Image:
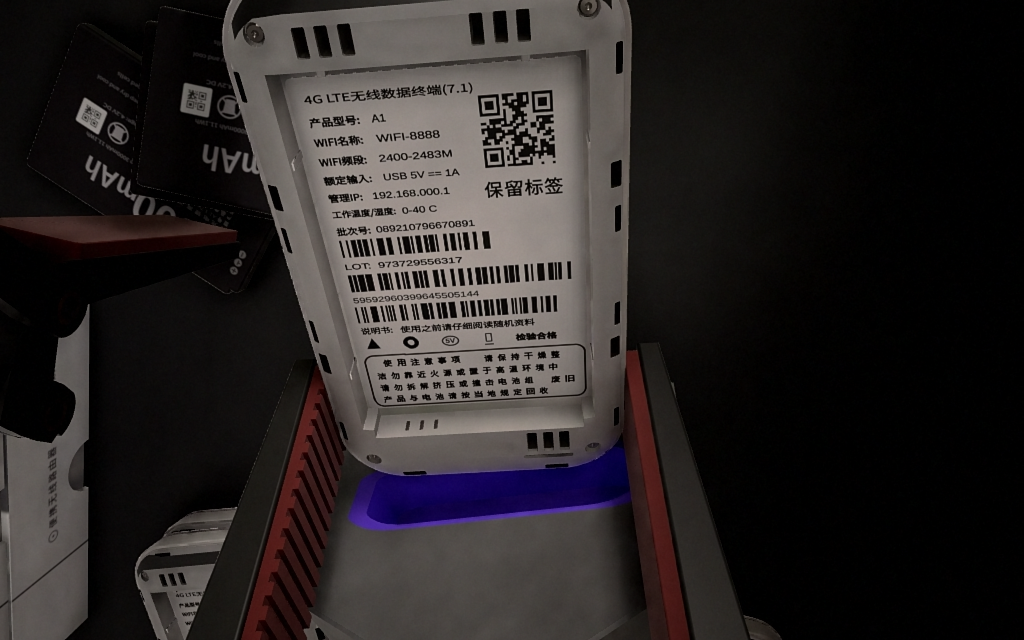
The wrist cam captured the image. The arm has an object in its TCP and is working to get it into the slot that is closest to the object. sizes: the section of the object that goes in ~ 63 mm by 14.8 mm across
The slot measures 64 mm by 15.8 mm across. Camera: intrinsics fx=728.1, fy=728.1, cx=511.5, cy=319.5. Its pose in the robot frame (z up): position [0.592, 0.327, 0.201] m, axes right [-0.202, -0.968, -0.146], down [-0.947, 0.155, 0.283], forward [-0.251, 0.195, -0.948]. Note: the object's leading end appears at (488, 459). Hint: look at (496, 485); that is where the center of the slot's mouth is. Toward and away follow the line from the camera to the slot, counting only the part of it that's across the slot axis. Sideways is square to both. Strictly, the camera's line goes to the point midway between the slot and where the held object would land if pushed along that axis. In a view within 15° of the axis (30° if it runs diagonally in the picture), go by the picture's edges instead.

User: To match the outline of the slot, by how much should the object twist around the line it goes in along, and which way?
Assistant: Clockwise, 3°.

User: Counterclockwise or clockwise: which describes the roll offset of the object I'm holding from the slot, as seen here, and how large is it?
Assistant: Counterclockwise, 3°.

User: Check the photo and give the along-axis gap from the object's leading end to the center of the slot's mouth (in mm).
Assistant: 4.0 mm

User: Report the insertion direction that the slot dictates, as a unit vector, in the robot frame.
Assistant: [-0.90, 0.00, -0.43]

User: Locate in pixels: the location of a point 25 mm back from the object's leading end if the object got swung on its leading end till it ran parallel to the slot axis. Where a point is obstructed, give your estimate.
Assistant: (457, 387)

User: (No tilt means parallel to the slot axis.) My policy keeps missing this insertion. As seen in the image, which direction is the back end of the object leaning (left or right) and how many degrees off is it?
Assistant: Right, 11 degrees

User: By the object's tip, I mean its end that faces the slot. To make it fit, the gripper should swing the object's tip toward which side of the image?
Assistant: Right

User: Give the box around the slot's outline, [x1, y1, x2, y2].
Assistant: [367, 446, 635, 524]

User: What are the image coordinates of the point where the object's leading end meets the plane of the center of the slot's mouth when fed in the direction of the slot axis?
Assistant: (492, 469)

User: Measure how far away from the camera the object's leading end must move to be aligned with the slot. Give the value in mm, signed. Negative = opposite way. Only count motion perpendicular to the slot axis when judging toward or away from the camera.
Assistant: -5.0

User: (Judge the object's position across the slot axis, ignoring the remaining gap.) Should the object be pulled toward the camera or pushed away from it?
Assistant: pulled

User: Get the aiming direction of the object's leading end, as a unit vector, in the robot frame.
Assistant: [-0.93, 0.16, -0.34]

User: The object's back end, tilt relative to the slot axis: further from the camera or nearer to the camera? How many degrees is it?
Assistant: further, 1°

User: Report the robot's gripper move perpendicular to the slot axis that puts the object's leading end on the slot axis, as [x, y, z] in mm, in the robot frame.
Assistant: [-2.1, -1.3, 4.4]
